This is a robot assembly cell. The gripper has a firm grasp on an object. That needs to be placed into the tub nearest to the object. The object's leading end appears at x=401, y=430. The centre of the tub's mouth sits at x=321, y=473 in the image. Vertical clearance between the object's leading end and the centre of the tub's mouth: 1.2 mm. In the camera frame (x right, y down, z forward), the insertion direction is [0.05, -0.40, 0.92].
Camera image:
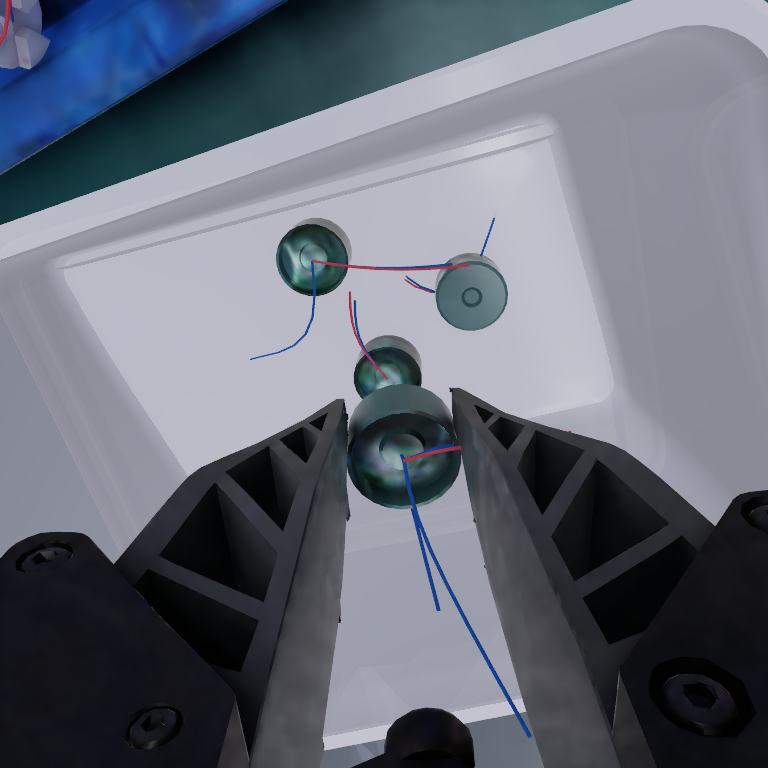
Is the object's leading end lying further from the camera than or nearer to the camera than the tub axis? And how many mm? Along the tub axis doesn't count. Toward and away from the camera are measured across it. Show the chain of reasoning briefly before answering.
Leading end at x=401, y=430, tub at x=321, y=473
Gap along the axis ≈ 1.2 mm
Pushed straight in, it lands at x=401, y=427
Its miss has a component of 58.1 px nearer to the camera
Scale that way ≈ 4.63 px/mm
Offset = 58.1 / 4.63 = 12.5 mm
Final answer: 12.5 mm nearer

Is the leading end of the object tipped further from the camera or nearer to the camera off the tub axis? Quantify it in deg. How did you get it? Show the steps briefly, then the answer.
Leading end at x=401, y=430
30 mm back along its center line: x=409, y=527
If it were straight, that would be at x=395, y=525
The difference has a component of 0.1 px further from the camera
At about 5.8 px/mm, that's 0.1 / 5.8 = 0.0 mm
Its back end leans asin(0.0 / 30) = 0° that way
Final answer: 0 degrees

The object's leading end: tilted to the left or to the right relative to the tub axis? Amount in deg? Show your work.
Leading end at x=401, y=430
30 mm back along its center line: x=409, y=527
If it were straight, that would be at x=395, y=525
The difference has a component of 14.2 px to the right
At about 6.91 px/mm, that's 14.2 / 6.91 = 2.1 mm
Its back end leans asin(2.1 / 30) = 4° that way, so its leading end points to the left
Final answer: 4 degrees left
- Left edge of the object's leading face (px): x=348, y=423
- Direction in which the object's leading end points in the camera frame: [-0.02, -0.41, 0.91]
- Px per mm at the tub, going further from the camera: 4.5
